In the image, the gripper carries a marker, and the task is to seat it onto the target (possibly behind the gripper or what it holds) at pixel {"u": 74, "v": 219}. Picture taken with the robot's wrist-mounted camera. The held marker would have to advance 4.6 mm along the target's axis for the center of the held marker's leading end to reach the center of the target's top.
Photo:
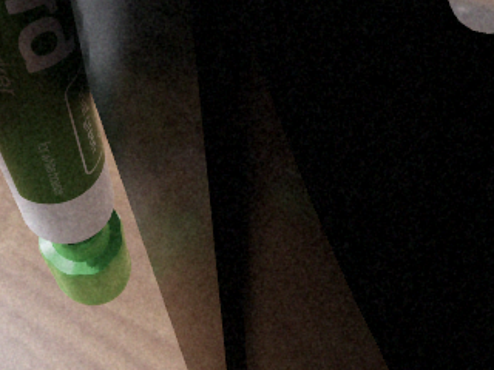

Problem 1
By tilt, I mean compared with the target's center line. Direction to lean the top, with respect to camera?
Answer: Toward the camera.

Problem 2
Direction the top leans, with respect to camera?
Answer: Away from the camera.
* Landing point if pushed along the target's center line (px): (70, 209)
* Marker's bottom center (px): (67, 200)
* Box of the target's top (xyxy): [46, 192, 104, 248]

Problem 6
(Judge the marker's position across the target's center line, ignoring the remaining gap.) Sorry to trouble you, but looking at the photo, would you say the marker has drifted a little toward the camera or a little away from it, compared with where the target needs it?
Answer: away

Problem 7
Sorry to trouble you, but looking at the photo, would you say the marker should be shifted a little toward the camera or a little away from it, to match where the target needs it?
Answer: toward
